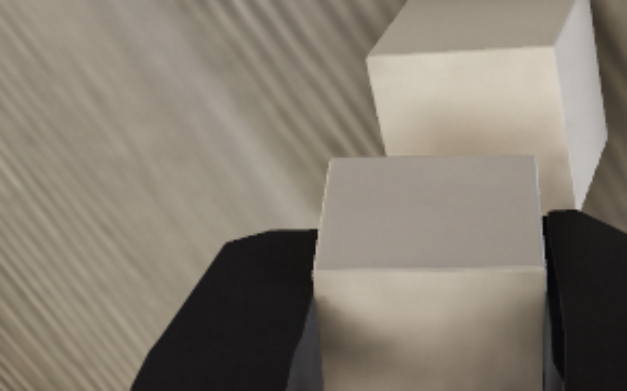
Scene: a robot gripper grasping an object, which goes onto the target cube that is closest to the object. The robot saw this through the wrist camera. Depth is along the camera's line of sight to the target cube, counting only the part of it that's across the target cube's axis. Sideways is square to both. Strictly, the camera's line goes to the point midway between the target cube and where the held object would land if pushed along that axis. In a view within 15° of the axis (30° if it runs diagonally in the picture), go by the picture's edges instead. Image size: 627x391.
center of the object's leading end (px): [435, 241]
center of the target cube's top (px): [472, 139]
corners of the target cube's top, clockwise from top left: [361, 54], [555, 46], [580, 222], [398, 223]
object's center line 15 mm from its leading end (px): [434, 303]
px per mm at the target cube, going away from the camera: 5.4
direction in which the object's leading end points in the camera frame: [-0.02, -0.56, 0.83]
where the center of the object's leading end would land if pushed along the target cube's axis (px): [472, 172]
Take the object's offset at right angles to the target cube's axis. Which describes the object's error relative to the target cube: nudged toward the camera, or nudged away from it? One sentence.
It's nudged away from the camera.
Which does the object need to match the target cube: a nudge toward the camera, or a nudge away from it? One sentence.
It needs a nudge toward the camera.
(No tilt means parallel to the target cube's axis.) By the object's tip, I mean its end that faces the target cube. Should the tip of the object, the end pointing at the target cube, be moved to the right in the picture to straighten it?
Yes
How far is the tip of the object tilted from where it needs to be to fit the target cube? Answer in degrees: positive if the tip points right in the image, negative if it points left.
-15°
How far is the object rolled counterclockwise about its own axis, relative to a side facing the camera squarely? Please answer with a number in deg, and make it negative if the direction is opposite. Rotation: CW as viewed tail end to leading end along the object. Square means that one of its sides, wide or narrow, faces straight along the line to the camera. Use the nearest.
2
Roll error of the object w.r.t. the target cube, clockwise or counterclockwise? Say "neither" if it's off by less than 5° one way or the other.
clockwise
